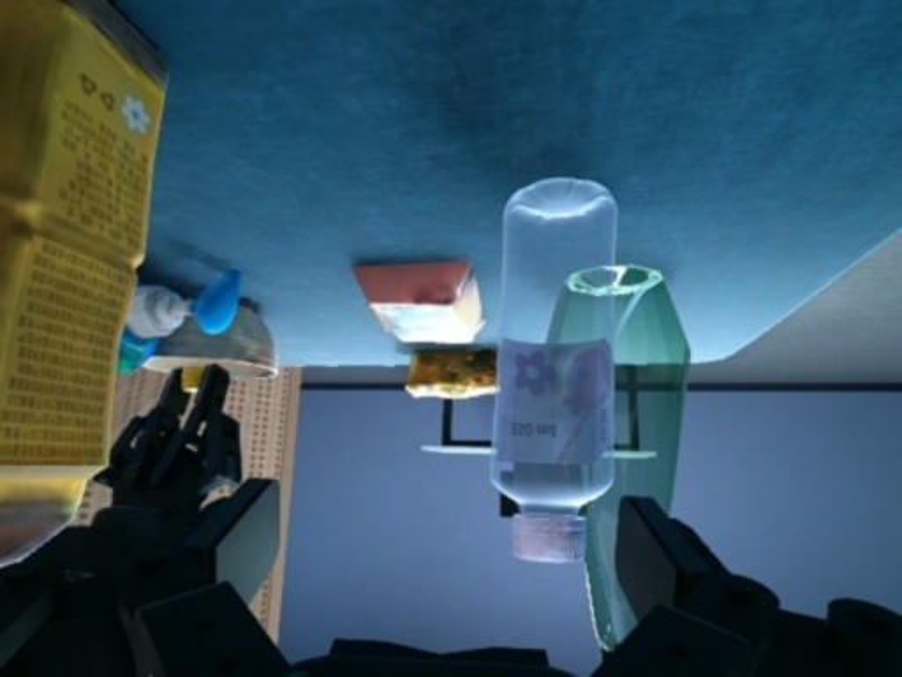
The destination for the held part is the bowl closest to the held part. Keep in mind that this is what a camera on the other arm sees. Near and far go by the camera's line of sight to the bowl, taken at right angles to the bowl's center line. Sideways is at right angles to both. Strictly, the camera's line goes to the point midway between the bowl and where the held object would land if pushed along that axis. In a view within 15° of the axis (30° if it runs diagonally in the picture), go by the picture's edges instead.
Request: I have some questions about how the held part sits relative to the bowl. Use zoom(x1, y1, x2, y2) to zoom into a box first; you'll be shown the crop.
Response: zoom(40, 230, 300, 490)
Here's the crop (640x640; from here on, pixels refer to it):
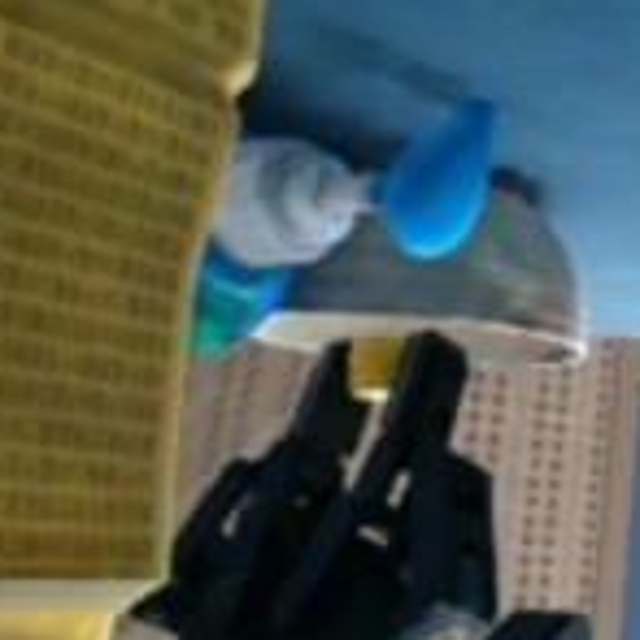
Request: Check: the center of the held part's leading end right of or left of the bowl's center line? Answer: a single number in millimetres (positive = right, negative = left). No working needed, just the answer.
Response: -4.7
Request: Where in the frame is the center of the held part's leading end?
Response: (401, 343)
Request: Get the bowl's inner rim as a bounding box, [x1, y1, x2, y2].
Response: [239, 313, 579, 366]
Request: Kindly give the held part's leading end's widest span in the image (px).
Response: 99
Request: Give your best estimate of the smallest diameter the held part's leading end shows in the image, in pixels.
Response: 17
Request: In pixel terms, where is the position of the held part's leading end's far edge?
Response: (400, 351)
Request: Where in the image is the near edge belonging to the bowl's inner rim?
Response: (419, 318)
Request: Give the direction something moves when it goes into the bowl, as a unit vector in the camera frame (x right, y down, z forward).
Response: [0.03, -0.98, 0.22]
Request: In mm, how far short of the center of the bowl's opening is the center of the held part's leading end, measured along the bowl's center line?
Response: 1.4 mm
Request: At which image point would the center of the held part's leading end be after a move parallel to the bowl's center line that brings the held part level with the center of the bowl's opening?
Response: (402, 339)
